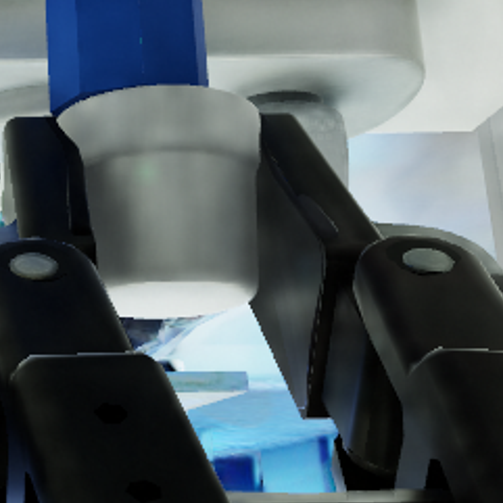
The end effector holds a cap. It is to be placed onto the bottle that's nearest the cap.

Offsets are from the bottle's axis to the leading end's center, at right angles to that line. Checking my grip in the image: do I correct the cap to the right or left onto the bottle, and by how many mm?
Left, 3.0 mm
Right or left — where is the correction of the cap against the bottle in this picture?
Left
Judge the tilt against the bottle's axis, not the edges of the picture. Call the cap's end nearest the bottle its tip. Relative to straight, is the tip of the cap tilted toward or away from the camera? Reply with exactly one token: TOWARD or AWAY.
AWAY
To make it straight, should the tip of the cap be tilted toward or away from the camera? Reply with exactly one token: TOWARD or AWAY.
TOWARD
